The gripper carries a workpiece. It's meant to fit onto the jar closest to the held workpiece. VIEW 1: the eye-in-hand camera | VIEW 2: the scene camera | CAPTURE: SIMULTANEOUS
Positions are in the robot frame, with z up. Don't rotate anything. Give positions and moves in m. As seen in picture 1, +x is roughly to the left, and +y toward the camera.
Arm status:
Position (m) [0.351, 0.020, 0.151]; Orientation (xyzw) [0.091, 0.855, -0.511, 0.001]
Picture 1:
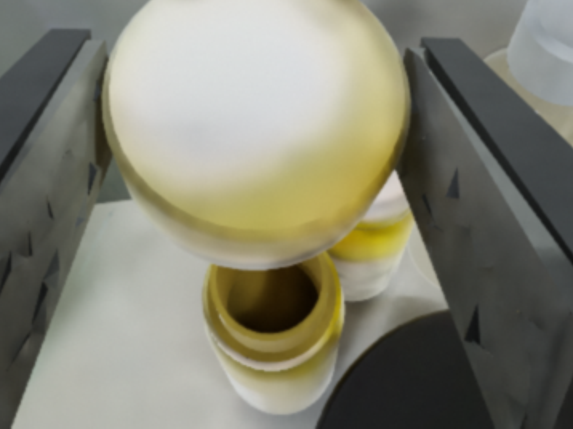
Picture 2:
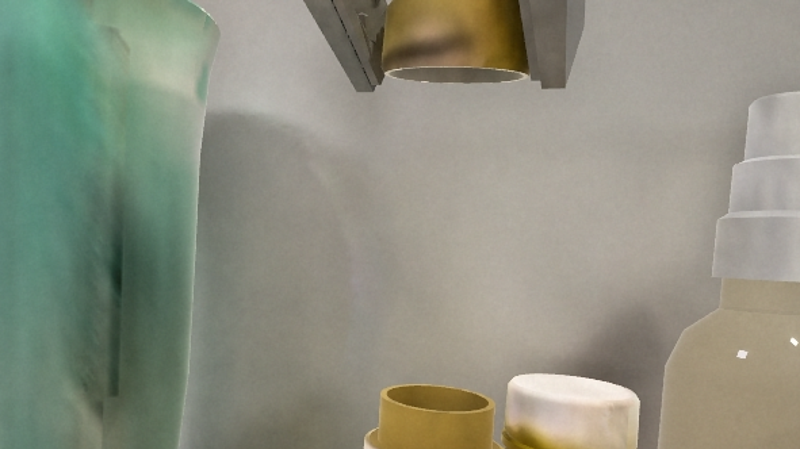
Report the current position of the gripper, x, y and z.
[0.351, 0.020, 0.151]
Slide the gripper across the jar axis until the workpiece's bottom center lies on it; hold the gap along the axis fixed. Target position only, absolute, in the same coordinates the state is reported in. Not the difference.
[0.352, 0.014, 0.151]
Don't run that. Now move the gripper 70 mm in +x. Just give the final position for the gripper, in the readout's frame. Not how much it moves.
[0.421, 0.020, 0.151]
